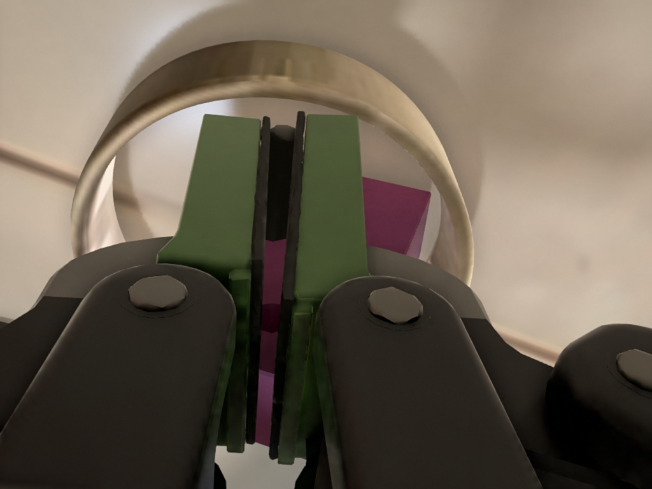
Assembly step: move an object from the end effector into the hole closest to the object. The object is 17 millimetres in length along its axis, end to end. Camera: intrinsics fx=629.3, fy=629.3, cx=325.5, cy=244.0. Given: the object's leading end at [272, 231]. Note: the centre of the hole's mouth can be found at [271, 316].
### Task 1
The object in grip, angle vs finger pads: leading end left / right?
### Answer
left
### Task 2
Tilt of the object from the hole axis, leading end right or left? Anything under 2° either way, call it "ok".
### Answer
left
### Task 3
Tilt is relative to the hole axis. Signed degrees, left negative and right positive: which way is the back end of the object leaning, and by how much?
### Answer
+6°
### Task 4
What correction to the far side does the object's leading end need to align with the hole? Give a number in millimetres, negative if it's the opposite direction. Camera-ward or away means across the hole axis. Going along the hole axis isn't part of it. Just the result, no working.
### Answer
-4
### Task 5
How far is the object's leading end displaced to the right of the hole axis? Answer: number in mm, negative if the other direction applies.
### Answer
0
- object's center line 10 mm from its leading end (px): [280, 173]
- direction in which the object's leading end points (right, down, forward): [-0.17, 0.80, 0.58]
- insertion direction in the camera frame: [-0.06, 0.80, 0.59]
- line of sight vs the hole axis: 47°
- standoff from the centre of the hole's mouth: 14 mm
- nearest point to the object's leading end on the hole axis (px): [272, 247]
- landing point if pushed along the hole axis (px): [271, 299]
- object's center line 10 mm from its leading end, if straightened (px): [272, 173]
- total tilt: 6°
